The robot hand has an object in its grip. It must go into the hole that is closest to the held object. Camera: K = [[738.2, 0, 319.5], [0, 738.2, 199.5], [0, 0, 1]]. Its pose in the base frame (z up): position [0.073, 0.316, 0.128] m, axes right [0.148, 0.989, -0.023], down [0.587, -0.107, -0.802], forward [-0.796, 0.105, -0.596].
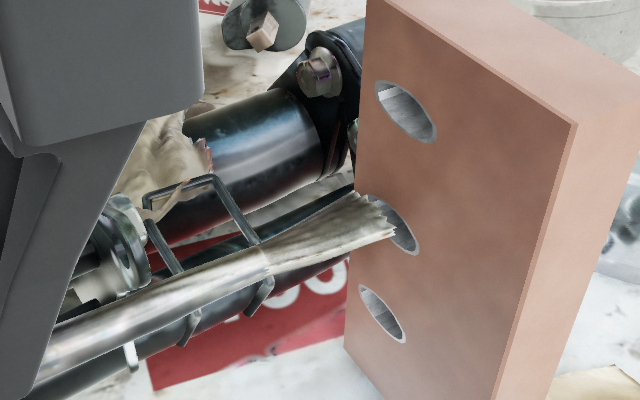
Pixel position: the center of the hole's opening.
(391, 223)
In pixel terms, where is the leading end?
(376, 211)
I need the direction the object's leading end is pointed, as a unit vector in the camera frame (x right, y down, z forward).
[0.85, -0.33, 0.41]
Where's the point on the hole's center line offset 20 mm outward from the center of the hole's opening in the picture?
(318, 254)
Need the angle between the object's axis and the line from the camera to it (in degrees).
62°
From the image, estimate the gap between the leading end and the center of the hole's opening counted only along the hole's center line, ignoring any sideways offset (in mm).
1.9 mm
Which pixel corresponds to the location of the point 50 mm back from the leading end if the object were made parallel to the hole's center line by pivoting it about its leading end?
(177, 294)
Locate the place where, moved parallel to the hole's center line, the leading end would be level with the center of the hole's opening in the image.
(383, 208)
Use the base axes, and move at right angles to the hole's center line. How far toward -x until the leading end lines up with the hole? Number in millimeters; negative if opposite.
-3.1
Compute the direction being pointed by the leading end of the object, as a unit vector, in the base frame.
[-0.39, 0.92, 0.01]
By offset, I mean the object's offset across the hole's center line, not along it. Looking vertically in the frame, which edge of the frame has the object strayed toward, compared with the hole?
The top edge
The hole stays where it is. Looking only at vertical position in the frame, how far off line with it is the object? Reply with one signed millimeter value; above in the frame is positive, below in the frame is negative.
+3.9 mm
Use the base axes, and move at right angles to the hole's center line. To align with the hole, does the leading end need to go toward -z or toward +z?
-z
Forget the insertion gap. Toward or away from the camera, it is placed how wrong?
Too far away from the camera
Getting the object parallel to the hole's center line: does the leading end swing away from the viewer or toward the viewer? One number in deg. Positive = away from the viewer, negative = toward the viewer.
1
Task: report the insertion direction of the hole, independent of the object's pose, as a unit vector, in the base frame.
[-0.40, 0.92, 0.00]
